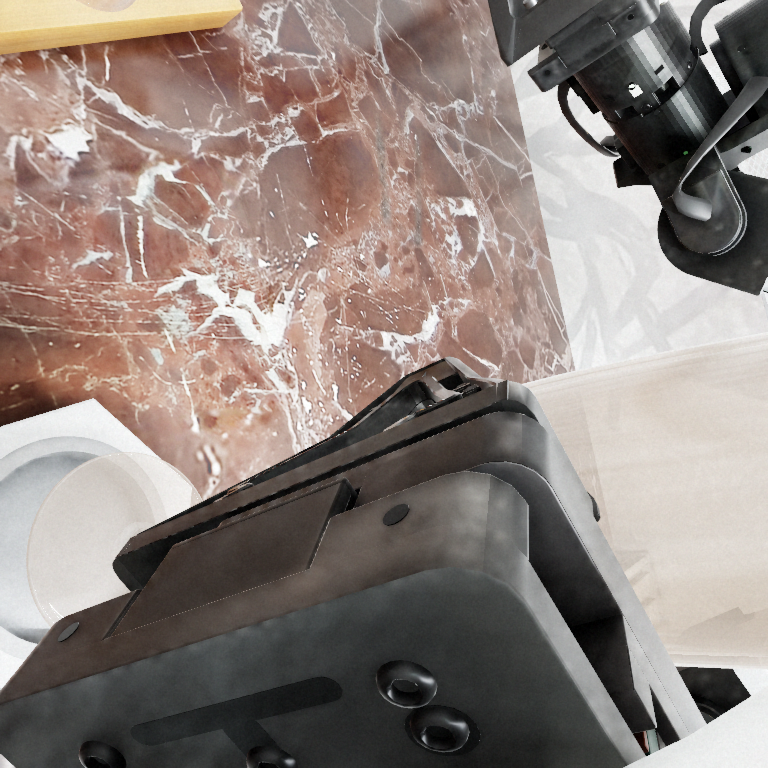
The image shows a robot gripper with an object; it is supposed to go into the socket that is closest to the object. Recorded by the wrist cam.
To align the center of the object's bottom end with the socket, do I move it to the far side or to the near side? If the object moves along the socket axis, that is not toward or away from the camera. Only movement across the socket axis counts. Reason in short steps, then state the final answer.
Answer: Leading end at (127, 549), socket at (73, 544)
Gap along the axis ≈ 26.6 mm
Pushed straight in, it lands at (88, 554)
Its miss has a component of 15.2 px to the far side
Scale that way ≈ 2.64 px/mm
Offset = 15.2 / 2.64 = 5.8 mm
Final answer: near side
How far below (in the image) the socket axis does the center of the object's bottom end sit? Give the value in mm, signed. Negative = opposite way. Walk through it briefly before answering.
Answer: Leading end at (127, 549), socket at (73, 544)
Gap along the axis ≈ 26.6 mm
Pushed straight in, it lands at (88, 554)
Its miss has a component of 11.5 px toward the bottom of the picture
Scale that way ≈ 2.75 px/mm
Offset = 11.5 / 2.75 = 4.2 mm
Final answer: 4.2
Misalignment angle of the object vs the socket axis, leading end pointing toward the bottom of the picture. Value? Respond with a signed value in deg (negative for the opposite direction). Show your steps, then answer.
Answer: Leading end at (127, 549)
50 mm back along its center line: (213, 542)
If it were straight, that would be at (216, 539)
The difference has a component of 3.1 px toward the bottom of the picture
At about 3.34 px/mm, that's 3.1 / 3.34 = 0.9 mm
Its tail end leans asin(0.9 / 50) = 1° that way, so its leading end points toward the top of the picture
Final answer: -1
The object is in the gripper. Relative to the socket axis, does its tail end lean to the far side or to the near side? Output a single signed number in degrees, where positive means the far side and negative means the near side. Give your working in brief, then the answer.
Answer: If it were straight, the object would be seen about 31° from end-on
It's seen about 29° from end-on
Its tail end leans 31 - 29 = 2° to the near side, so its leading end points to the far side
Final answer: -2
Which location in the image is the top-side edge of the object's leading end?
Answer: (122, 452)
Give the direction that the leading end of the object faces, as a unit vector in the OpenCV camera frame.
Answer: [-0.76, 0.20, 0.62]
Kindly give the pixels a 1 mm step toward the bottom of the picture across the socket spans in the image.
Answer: 2.8
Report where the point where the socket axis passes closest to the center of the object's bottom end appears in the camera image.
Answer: (111, 539)
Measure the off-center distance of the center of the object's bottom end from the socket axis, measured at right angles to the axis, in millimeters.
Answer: 7.1 mm
